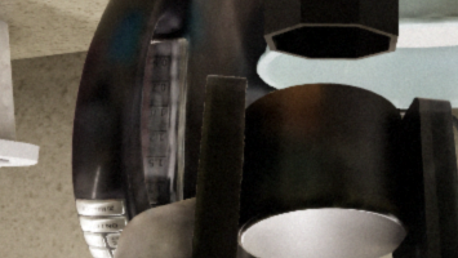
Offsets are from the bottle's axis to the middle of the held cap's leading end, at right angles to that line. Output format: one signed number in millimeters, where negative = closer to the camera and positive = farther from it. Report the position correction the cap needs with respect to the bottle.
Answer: -5.7
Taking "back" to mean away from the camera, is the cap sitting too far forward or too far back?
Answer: too far back
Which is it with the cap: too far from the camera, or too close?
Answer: Too far from the camera, 5.7 mm.
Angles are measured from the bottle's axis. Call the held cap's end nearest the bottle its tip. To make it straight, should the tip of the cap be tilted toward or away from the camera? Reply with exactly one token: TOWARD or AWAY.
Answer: TOWARD
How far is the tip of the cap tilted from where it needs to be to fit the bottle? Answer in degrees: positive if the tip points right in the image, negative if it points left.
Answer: -2°
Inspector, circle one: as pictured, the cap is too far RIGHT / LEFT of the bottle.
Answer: Left
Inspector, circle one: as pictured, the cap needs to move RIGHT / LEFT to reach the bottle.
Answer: Right
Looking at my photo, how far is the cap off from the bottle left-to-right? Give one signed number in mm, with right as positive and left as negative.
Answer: -2.0 mm
